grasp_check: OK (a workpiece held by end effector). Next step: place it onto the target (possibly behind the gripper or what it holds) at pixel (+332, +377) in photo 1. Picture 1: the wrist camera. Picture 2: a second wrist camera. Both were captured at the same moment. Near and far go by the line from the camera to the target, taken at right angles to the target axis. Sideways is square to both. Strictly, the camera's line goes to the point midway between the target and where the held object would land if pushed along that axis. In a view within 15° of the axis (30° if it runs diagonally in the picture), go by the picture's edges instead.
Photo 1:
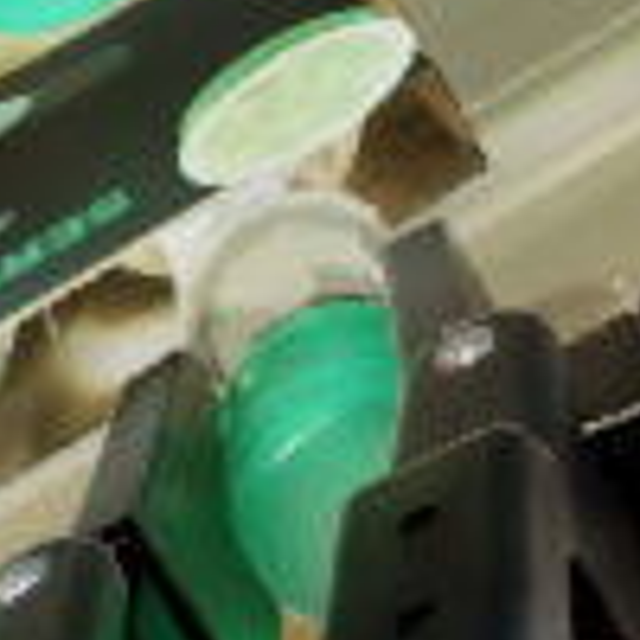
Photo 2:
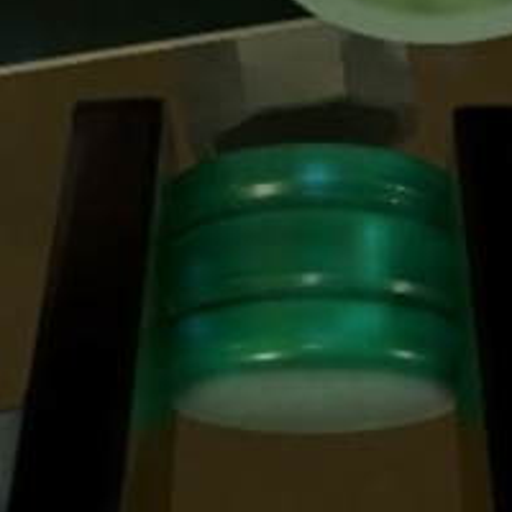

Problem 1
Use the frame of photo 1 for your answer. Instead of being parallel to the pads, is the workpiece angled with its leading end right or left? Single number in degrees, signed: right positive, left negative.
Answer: -1
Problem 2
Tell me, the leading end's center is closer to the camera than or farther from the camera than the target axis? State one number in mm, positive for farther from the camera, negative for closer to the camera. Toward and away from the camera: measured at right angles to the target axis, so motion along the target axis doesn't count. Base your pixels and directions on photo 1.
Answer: 0.4
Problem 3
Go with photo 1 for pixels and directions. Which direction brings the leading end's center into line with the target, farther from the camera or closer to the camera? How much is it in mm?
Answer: 0.4 mm closer
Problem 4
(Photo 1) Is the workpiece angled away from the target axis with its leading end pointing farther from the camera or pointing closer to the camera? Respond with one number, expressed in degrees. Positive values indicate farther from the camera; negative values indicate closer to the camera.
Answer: 4
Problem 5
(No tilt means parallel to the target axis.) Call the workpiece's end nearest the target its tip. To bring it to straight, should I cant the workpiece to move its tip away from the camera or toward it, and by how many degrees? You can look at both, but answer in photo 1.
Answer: Tip toward the camera, 4°
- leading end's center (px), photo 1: x=346, y=410
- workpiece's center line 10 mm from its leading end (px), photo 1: x=359, y=475
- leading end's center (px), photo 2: x=310, y=199
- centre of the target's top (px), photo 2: x=304, y=140
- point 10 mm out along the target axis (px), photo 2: x=323, y=254
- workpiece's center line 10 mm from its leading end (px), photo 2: x=310, y=315
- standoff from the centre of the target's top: 5.1 mm
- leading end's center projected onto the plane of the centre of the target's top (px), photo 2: x=301, y=142
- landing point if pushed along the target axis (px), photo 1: x=331, y=381
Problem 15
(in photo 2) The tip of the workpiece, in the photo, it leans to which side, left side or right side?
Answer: right
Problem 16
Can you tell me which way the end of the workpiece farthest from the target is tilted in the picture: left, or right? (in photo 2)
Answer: Left
